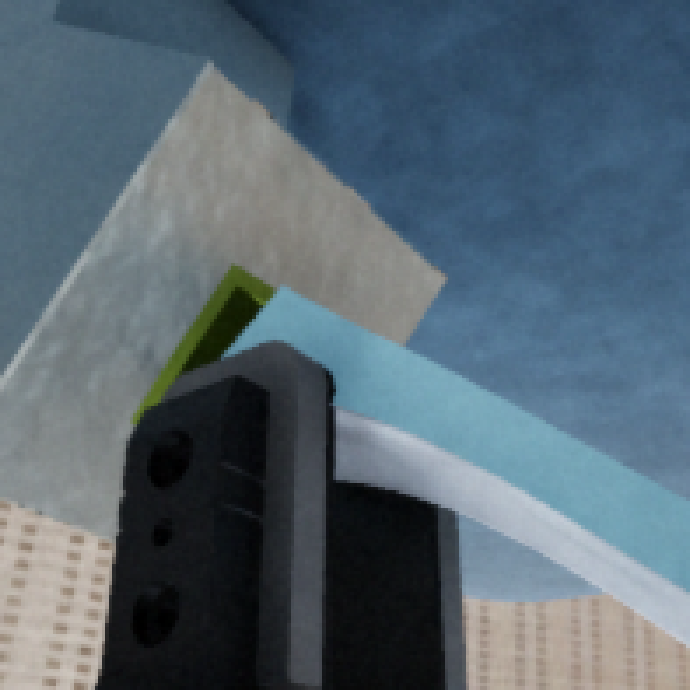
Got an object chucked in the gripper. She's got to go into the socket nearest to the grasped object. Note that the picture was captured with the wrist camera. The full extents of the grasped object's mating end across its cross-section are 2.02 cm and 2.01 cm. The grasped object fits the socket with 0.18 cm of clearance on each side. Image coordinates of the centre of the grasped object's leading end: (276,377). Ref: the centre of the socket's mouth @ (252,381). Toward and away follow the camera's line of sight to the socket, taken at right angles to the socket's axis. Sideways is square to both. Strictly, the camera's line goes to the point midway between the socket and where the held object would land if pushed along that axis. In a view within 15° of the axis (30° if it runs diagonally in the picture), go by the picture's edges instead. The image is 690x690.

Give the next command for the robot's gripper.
Twist the object 13.9° counterclockwise, as seen from its rear end. Move the object 2.3 mm down in the image and 6.5 mm away from the camera. Then guide it straight in.
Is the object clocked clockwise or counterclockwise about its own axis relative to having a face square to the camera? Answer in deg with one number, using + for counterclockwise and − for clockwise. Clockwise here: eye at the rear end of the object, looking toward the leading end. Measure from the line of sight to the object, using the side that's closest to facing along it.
-15.2
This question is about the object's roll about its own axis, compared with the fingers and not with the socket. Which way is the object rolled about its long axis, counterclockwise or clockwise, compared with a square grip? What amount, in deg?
Clockwise, 16.4°
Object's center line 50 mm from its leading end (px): (561,547)
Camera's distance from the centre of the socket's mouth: 14.3 cm
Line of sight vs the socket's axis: 38.6°
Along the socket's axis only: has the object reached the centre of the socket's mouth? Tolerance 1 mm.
No
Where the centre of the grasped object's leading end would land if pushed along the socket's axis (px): (231,348)
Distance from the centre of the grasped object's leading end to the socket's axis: 6.9 mm
